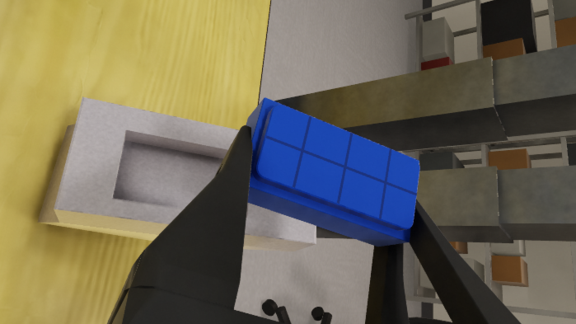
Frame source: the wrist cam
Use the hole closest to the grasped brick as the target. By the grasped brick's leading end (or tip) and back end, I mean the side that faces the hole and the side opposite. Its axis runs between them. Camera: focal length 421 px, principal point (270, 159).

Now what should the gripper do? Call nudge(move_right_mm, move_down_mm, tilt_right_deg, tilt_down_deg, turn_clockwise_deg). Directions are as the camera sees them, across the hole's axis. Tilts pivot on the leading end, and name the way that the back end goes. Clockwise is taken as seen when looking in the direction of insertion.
nudge(-37.3, -21.5, 1, -4, -10)
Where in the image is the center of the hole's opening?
(187, 174)
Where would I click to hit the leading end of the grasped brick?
(314, 182)
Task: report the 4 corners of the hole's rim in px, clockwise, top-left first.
(125, 129), (252, 154), (247, 218), (111, 198)
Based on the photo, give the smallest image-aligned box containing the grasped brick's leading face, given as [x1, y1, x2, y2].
[224, 116, 389, 247]
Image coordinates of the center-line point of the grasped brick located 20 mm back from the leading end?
(339, 170)
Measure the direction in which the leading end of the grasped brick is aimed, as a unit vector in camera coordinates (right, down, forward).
[-0.34, 0.27, 0.90]
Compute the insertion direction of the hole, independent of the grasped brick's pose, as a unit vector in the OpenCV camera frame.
[-0.35, 0.33, 0.88]
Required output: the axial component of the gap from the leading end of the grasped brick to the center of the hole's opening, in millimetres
72 mm
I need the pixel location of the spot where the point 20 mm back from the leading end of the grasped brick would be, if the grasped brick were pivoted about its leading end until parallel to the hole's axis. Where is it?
(339, 166)
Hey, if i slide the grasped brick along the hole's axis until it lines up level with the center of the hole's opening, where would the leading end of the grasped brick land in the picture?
(254, 220)
